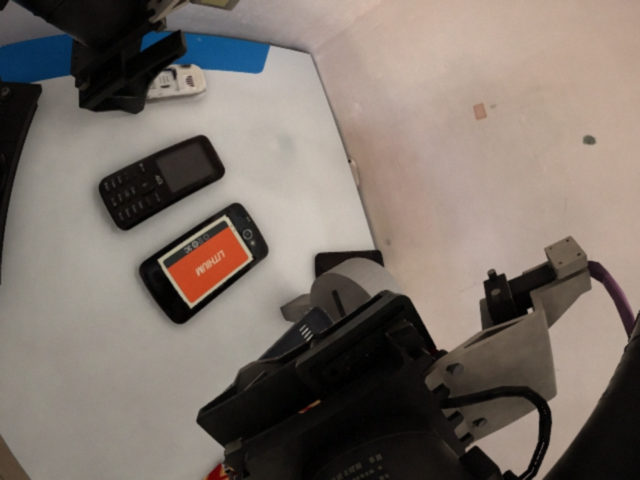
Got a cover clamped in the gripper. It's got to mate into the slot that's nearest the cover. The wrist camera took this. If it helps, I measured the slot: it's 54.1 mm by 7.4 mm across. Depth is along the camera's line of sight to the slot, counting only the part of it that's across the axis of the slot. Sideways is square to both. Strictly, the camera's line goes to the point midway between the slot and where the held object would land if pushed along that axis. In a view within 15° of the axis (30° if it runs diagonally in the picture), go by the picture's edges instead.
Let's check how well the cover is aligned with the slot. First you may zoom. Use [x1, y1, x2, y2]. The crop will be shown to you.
[280, 250, 400, 370]
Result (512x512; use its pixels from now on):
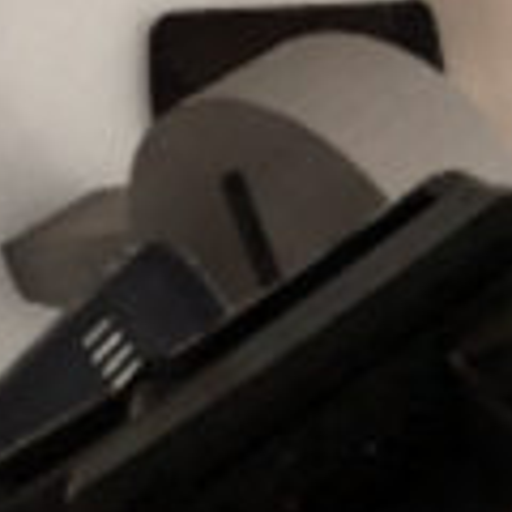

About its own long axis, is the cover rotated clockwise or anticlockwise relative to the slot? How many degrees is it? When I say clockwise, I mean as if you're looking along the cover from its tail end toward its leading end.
anticlockwise, 5°

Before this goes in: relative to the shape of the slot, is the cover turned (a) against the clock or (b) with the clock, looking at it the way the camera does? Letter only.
a

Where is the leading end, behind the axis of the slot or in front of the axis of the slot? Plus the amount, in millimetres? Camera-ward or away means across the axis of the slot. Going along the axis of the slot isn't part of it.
in front, 2 mm

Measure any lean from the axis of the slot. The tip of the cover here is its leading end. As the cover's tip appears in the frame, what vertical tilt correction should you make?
Tip tilted down

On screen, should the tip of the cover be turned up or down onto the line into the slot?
down
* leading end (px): [231, 322]
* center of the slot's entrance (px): [274, 290]
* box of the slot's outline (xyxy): [222, 170, 327, 402]
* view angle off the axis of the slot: 54°
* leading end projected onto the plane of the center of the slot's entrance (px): [278, 287]
